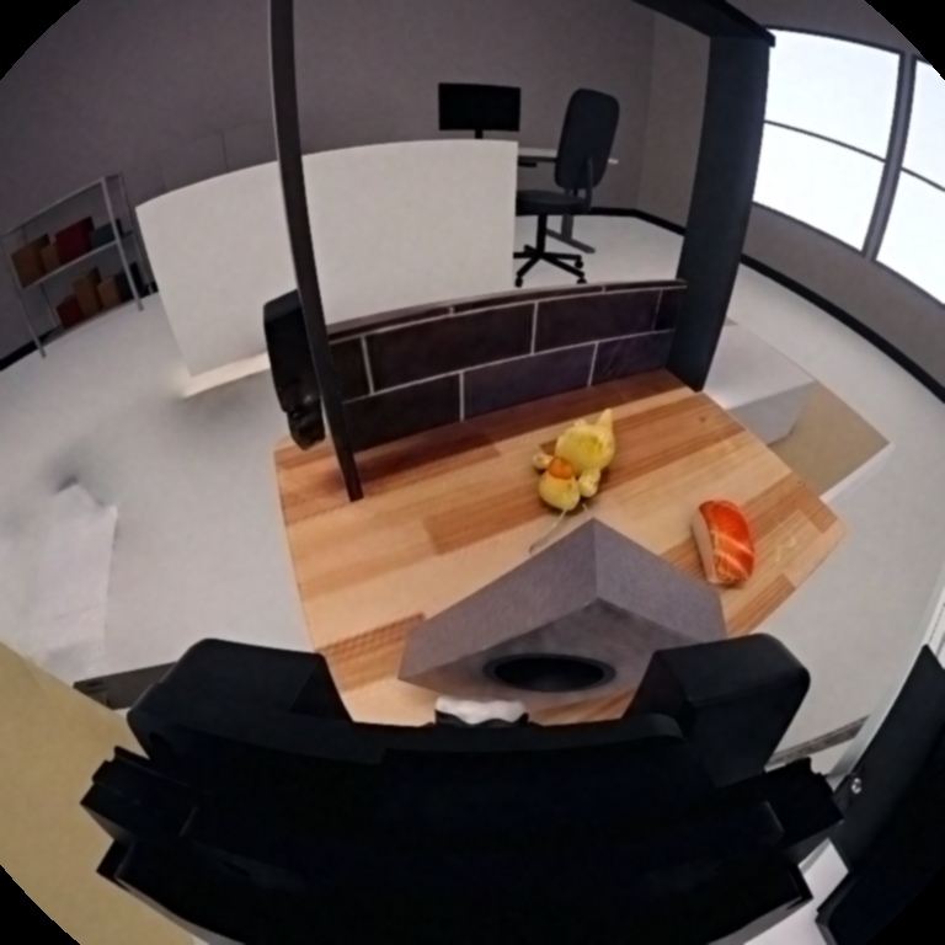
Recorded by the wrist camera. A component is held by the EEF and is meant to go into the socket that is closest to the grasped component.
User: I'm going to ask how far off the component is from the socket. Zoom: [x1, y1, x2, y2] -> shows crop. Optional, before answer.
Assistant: [340, 540, 710, 910]
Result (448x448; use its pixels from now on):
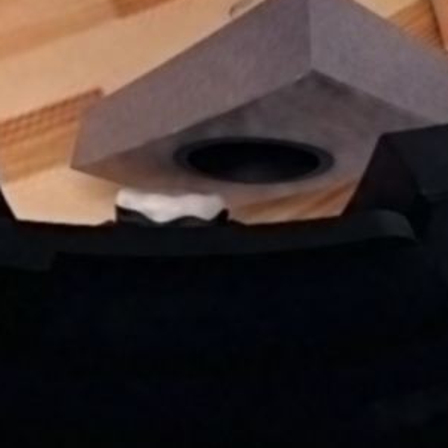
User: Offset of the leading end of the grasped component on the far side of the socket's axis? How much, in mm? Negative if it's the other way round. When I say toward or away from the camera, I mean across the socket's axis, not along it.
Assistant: 12.2
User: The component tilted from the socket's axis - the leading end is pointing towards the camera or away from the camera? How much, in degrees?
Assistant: 16 deg towards
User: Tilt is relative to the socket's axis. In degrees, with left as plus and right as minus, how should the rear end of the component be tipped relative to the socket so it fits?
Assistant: +4°
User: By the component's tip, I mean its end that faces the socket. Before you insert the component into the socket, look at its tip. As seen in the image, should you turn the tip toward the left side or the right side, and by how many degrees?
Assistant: The right side, 4 degrees
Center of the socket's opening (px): x=253, y=163
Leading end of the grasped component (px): x=172, y=189
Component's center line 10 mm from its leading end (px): x=170, y=221
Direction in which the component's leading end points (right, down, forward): [0.04, -0.88, 0.47]
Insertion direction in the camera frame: [0.13, -0.71, 0.69]
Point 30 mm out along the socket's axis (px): x=245, y=265
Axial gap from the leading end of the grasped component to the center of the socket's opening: 6.6 mm
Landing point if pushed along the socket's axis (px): x=174, y=169
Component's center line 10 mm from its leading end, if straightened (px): x=167, y=220
